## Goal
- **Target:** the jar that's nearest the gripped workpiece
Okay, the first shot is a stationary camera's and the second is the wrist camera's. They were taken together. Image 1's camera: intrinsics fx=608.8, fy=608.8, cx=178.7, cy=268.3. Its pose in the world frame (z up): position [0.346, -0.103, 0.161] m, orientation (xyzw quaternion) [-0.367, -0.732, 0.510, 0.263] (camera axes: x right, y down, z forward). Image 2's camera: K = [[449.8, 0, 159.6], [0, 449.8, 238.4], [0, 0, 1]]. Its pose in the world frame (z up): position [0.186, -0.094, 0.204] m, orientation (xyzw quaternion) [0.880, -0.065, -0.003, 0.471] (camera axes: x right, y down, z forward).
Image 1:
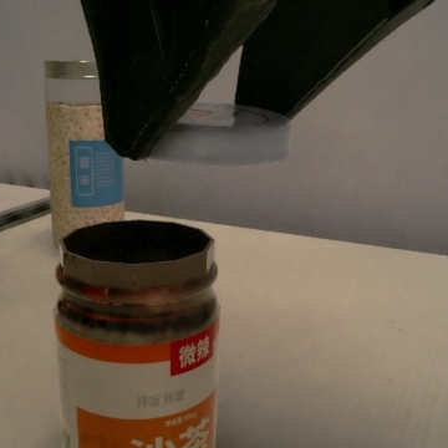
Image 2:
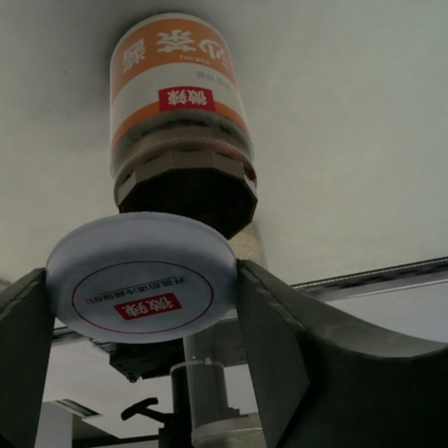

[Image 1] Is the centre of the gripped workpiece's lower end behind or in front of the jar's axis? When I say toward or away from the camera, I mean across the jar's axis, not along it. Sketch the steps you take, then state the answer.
Image 1: leading end at (199, 145), jar at (137, 239)
Image 2: leading end at (142, 273), jar at (187, 214)
Let g be the gap along the axis, d the offset away from image 1's camera, and s the offset to the right in image 1
s ≈ 22.1 mm
In image 1 it looks 32.5 mm out along the axis: 0.96 g + 0.29 d - 0.02 s = 32.5
In image 2 it looks -17.2 mm across the axis (right is positive): -0.8 d - 0.61 s = -17.2
Solving: g = 32.9 mm, d = 4.6 mm
=> behind
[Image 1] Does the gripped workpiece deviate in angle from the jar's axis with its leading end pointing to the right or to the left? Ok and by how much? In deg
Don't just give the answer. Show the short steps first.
Leading end at (199, 145)
10 mm back along its center line: (202, 116)
If it were straight, that would be at (200, 116)
The difference has a component of 1.6 px to the right
At about 2.91 px/mm, that's 1.6 / 2.91 = 0.5 mm
Its rear end leans asin(0.5 / 10) = 3° that way, so its leading end points to the left
=> left, 3°
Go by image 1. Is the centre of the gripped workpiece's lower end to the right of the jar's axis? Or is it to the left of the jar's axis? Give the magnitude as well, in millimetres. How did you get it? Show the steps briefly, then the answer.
Leading end at (199, 145), jar at (137, 239)
Gap along the axis ≈ 32.9 mm
Pushed straight on, it lands at (197, 235)
Its miss has a component of 60.8 px to the right
Scale that way ≈ 2.75 px/mm
Offset = 60.8 / 2.75 = 22.1 mm
=> right, 22.1 mm
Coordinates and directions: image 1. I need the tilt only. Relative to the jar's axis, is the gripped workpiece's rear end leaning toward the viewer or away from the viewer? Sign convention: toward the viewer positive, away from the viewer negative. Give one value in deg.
+3
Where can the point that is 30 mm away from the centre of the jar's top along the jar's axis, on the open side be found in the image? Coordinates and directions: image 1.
(135, 155)
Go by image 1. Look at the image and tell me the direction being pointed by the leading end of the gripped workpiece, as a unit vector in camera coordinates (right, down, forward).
[-0.07, 0.92, 0.38]
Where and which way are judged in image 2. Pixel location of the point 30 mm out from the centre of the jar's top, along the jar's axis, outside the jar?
(194, 280)
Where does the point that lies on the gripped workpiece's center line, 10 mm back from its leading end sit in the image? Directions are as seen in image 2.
(143, 299)
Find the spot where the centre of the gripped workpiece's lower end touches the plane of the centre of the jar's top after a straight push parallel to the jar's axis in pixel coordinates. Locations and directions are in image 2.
(139, 196)
